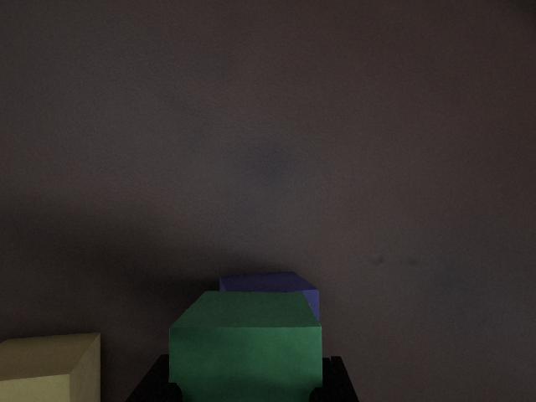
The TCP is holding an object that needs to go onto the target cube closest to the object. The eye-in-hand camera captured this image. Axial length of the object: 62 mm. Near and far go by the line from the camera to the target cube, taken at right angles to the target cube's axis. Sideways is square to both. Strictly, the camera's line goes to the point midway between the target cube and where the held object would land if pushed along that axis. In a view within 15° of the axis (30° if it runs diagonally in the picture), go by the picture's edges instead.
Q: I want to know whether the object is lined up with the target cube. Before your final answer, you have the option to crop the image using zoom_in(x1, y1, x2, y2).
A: zoom_in(100, 122, 380, 402)
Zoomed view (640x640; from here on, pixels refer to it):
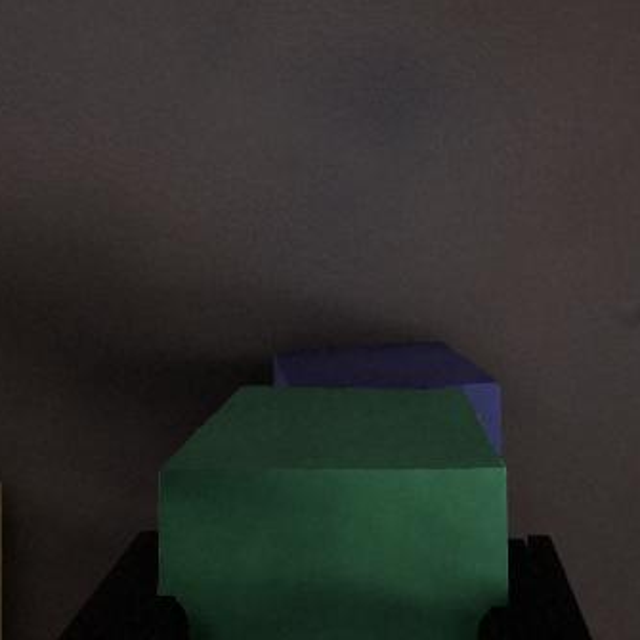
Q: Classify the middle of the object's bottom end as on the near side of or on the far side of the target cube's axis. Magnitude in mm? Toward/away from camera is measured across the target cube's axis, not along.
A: Near side, 12.0 mm
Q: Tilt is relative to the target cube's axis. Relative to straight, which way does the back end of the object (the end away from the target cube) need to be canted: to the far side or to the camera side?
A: Far side
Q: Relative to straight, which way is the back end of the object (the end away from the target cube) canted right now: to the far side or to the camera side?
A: Camera side
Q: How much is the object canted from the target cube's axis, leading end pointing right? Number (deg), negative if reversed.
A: 11
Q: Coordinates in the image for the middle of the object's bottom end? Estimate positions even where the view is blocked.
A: (352, 504)
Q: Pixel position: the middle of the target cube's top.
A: (400, 498)
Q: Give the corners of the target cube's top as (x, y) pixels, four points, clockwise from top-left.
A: (290, 394), (502, 380), (503, 595), (291, 623)
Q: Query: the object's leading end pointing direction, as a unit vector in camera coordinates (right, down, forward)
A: [0.01, 0.04, 1.00]
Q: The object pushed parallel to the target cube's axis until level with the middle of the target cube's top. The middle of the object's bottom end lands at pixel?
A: (343, 483)
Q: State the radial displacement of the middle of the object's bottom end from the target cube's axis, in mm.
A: 16.7 mm
